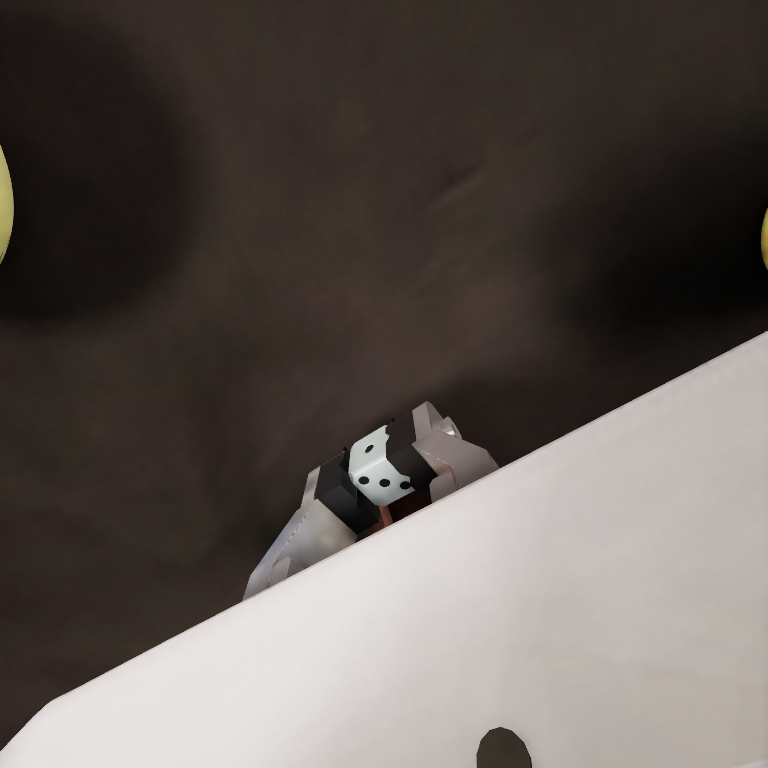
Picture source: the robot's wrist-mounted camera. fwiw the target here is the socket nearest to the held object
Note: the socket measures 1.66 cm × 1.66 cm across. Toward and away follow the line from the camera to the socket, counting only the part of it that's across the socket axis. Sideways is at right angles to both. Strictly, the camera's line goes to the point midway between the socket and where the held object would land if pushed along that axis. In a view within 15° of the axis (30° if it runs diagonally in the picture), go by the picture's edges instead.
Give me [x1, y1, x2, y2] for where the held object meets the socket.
[340, 420, 480, 560]
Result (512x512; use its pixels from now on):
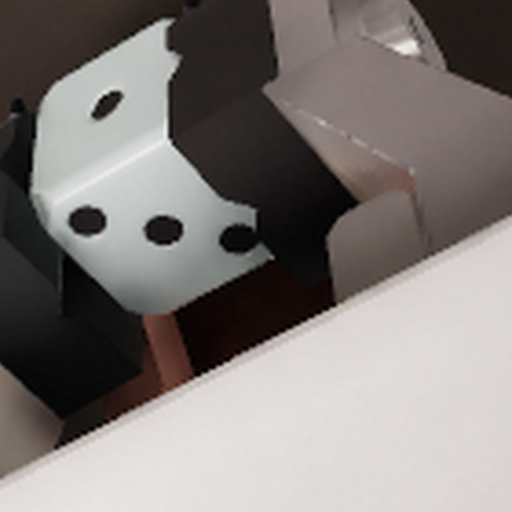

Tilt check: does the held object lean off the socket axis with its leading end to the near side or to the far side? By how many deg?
17° to the near side

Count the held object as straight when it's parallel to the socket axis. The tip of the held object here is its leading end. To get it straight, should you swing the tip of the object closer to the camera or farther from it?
farther

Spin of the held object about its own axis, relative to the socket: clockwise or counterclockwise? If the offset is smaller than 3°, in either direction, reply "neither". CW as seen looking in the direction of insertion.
clockwise

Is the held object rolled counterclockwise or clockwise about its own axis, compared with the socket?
clockwise

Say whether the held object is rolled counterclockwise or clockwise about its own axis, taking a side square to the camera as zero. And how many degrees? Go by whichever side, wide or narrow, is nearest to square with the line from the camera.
26° clockwise

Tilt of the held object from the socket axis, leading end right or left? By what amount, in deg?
0°
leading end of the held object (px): (217, 223)
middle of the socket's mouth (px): (225, 275)
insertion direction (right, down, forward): [0.45, 0.62, 0.64]
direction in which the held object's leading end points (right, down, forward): [0.58, 0.71, 0.39]
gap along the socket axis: 5.8 mm
